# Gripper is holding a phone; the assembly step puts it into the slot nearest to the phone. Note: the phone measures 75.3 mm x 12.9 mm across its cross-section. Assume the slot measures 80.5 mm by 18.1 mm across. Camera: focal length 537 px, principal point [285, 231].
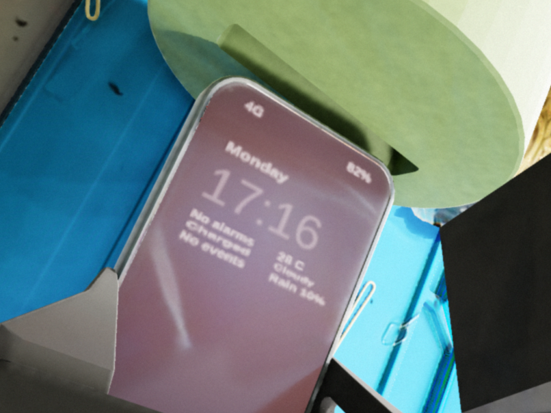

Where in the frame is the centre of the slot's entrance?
[321, 109]

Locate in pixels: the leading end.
[313, 123]

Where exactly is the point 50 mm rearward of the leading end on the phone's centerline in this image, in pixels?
[254, 258]

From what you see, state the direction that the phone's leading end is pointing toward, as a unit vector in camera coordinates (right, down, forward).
[0.39, -0.90, 0.18]

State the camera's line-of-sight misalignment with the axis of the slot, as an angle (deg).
62 degrees

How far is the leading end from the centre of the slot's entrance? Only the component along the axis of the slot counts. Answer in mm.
5 mm

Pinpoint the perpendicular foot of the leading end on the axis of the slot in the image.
[315, 121]

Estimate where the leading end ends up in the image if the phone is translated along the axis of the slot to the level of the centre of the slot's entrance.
[319, 111]

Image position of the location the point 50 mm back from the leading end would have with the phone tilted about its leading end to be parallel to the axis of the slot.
[246, 253]

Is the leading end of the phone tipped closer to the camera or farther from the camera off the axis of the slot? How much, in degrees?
closer, 4 degrees

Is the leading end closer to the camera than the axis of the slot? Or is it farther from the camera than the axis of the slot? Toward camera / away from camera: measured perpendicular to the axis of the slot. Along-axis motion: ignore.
farther

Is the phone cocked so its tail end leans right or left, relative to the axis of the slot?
right

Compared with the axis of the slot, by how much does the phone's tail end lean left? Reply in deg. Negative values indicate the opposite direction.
-3

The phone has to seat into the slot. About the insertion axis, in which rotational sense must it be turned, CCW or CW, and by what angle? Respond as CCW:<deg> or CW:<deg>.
CW:2

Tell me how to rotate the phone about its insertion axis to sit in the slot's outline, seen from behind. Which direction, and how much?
Clockwise, 2 degrees

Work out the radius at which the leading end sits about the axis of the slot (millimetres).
2 mm
